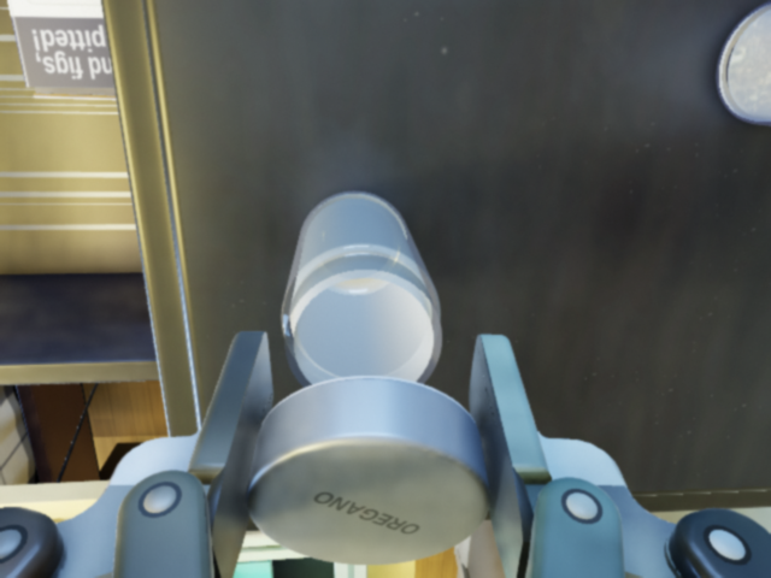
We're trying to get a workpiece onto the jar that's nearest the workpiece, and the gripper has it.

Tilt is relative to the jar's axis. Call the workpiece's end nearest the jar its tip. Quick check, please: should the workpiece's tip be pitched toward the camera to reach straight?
No
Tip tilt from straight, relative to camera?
18° toward the camera.
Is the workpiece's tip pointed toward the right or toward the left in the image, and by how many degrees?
Toward the right, 5°
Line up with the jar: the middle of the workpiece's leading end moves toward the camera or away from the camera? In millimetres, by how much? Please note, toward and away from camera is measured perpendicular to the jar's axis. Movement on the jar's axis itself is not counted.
Toward, 7.8 mm
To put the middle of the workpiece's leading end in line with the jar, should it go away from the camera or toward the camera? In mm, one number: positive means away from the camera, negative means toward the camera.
-7.8
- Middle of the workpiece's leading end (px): (369, 448)
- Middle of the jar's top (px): (361, 323)
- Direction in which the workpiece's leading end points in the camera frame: [-0.01, -0.63, 0.77]
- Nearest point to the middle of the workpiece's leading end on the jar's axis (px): (369, 415)
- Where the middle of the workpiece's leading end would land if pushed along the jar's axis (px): (362, 349)
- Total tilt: 18 degrees
